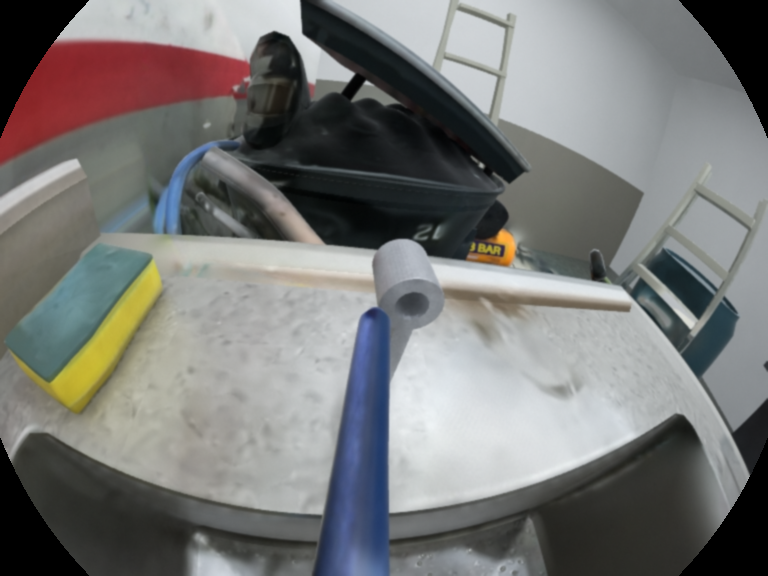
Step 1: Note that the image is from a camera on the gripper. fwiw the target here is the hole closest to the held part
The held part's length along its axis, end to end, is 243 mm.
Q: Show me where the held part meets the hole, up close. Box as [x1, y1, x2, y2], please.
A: [270, 270, 450, 450]
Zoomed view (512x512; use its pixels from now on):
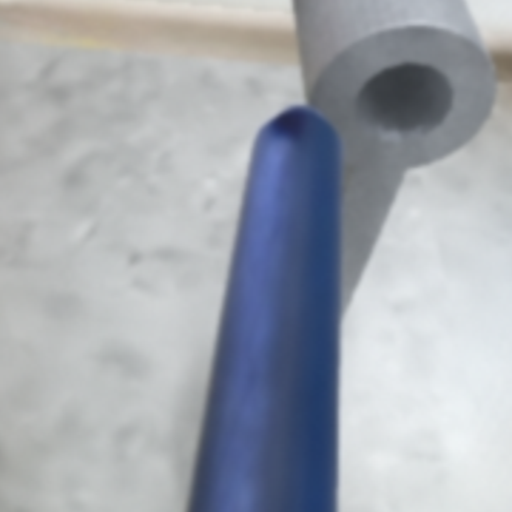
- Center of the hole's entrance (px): (404, 103)
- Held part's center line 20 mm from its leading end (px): (288, 253)
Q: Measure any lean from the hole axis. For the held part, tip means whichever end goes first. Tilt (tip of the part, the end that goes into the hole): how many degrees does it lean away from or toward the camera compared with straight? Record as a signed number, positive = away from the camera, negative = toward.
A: 4°
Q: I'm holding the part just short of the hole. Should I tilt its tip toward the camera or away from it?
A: Toward the camera.
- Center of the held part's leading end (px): (300, 122)
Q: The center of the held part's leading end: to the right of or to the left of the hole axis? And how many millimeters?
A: 12.3 mm left
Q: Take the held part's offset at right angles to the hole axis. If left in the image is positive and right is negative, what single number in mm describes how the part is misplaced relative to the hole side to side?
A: +12.3 mm
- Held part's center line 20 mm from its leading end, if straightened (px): (318, 259)
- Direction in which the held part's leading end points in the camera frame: [0.04, -0.56, 0.83]
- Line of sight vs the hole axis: 42°
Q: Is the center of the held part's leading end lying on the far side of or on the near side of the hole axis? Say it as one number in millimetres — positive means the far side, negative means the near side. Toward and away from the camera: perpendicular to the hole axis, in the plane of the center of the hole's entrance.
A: -3.6
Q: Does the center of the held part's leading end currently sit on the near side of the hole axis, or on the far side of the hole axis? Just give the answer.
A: Near side
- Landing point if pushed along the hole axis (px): (298, 102)
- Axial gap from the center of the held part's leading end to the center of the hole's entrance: 3.6 mm
